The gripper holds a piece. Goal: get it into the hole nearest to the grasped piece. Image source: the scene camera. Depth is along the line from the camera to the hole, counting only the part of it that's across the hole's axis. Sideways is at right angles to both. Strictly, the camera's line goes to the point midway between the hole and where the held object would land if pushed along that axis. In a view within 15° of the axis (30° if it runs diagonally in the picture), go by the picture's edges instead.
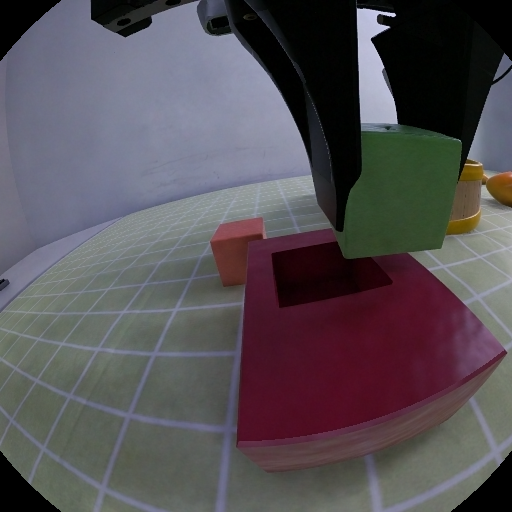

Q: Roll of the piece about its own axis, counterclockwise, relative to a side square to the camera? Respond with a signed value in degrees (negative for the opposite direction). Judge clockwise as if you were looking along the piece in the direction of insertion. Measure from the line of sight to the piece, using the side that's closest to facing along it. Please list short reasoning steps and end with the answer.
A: Across its lower end, its midline runs from [331, 229] to [418, 223]
Square to the camera, that would run from [331, 218] to [425, 234]
So it's rolled about 26° counterclockwise
Answer: 26
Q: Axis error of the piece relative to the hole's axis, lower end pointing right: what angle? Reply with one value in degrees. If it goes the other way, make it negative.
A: -4
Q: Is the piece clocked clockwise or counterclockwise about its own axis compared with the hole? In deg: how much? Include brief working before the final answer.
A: Across its lower end, its midline runs from [331, 229] to [418, 223]
Matched to the hole, that would run from [333, 231] to [416, 220]
So it's rolled about 6° clockwise
Answer: Clockwise, 6°
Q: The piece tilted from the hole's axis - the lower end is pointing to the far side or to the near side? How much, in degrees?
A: Far side, 7°
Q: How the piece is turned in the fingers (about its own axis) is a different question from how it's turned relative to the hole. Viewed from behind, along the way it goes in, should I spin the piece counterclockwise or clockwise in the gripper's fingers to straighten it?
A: counterclockwise
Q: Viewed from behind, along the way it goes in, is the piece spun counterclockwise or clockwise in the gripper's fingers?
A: clockwise
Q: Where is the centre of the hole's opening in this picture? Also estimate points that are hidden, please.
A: [324, 265]
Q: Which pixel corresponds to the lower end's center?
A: [378, 225]
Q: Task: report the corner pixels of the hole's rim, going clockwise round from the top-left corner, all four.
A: [269, 252], [352, 238], [395, 283], [277, 308]
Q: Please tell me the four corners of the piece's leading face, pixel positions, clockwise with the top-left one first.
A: [322, 208], [398, 204], [443, 249], [344, 259]
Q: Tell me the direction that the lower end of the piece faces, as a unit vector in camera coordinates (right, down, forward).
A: [0.16, 0.81, 0.56]
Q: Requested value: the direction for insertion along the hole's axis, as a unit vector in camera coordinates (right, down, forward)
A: [0.18, 0.88, 0.44]
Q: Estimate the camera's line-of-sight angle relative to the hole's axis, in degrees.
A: 59°
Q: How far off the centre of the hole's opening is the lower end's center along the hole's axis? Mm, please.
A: 13.4 mm
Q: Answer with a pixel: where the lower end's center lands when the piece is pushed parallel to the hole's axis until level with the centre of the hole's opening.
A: [377, 259]
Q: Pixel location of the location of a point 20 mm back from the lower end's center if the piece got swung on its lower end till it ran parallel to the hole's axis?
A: [377, 168]
